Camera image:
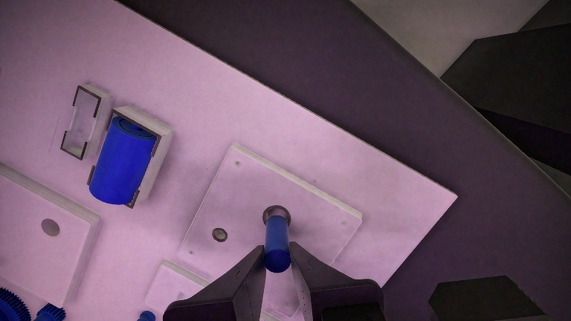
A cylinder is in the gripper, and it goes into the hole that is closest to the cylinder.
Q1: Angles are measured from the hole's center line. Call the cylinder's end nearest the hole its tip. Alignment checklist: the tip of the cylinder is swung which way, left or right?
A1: left

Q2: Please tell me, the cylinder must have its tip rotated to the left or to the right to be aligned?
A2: To the right.

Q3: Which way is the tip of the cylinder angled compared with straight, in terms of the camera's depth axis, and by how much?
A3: Away from the camera, 7°

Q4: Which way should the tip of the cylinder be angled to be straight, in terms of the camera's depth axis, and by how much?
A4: Toward the camera, 7°

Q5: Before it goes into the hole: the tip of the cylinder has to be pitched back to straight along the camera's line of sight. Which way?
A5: Toward the lens

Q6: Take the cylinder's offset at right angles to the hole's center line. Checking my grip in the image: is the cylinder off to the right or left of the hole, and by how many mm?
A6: Right, 1.6 mm

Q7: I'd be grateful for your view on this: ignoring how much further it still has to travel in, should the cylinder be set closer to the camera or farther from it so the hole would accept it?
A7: closer

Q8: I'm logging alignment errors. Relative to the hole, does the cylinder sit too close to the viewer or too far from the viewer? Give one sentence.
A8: It sits too far from the viewer.

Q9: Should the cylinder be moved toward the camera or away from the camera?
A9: toward the camera
